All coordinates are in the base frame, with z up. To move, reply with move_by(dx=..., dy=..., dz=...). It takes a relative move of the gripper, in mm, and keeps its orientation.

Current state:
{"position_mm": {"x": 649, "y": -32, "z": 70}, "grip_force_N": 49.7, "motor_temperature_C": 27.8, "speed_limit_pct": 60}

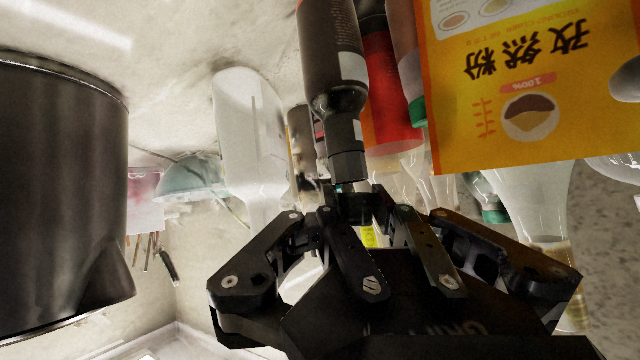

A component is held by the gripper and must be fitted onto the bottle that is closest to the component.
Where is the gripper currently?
{"x": 649, "y": -32, "z": 70}
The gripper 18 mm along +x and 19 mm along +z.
move_by(dx=18, dy=0, dz=19)
